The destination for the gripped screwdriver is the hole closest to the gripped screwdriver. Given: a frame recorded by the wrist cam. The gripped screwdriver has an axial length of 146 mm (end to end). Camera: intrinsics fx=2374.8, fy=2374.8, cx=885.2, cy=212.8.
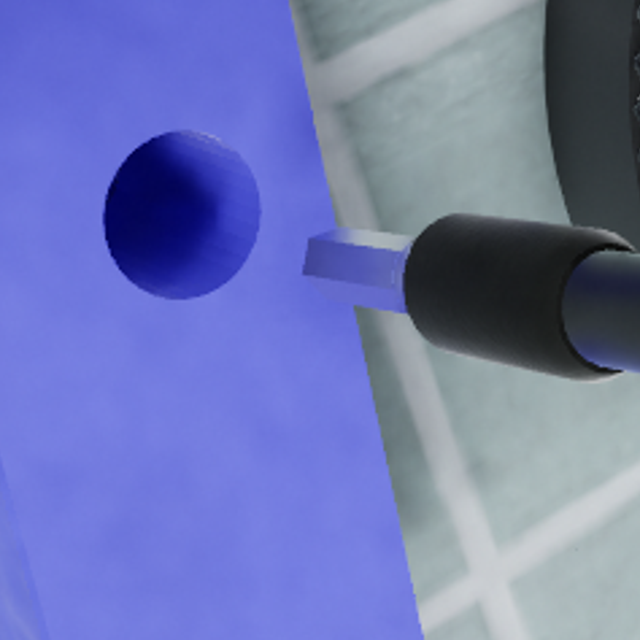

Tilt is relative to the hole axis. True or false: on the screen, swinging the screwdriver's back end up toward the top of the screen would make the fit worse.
True

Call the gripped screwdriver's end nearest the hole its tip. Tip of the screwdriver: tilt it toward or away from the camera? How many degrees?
Toward, 5°

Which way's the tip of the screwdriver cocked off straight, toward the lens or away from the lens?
Away

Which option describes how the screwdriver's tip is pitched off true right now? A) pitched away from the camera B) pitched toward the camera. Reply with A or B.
A

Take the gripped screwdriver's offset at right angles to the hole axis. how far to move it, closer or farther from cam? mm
closer, 5 mm

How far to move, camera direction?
5 mm toward the camera.

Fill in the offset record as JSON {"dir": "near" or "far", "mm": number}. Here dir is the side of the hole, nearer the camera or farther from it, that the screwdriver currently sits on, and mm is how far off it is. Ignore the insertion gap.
{"dir": "far", "mm": 5}
